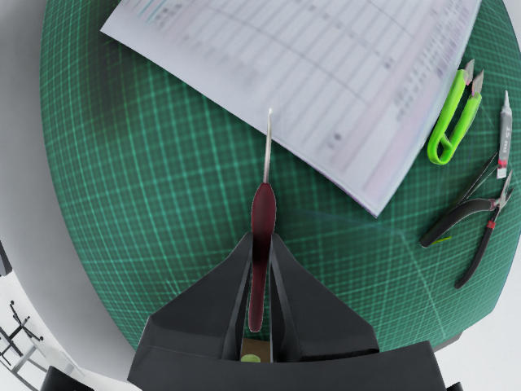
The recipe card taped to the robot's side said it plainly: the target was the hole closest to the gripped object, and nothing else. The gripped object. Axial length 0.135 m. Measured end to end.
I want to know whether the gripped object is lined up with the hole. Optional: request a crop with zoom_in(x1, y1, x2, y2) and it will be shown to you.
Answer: zoom_in(200, 290, 300, 390)
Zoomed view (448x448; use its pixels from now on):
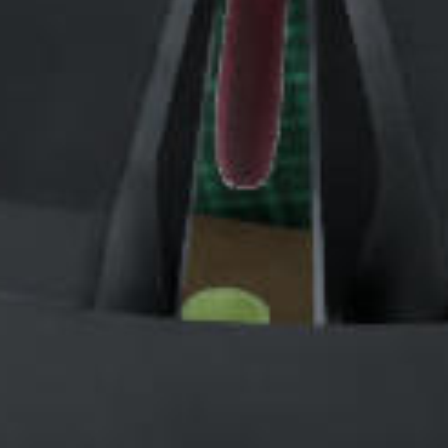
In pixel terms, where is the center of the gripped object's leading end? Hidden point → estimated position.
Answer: x=243, y=181
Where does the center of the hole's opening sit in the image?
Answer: x=225, y=316
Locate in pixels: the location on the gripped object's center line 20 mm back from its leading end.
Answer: x=251, y=91
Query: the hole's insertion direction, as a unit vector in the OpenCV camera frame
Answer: [-0.05, 0.96, 0.27]
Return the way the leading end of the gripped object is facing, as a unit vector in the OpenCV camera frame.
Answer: [-0.06, 0.96, 0.26]
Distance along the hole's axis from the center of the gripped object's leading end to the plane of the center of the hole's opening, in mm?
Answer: 29.3 mm
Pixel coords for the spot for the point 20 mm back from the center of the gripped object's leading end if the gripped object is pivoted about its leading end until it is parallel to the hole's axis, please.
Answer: x=248, y=91
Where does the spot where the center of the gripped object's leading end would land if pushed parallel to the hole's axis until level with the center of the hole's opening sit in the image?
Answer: x=238, y=285
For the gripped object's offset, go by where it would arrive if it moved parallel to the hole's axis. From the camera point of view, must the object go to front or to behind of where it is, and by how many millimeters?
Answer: To front, 6.8 mm
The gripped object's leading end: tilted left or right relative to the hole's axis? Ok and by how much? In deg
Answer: 1 deg left
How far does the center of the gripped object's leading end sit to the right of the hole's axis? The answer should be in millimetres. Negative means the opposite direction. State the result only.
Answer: 1.9
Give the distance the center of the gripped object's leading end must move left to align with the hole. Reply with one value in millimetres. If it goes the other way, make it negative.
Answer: 1.9
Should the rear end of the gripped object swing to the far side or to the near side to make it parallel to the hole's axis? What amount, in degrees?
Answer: 0 deg
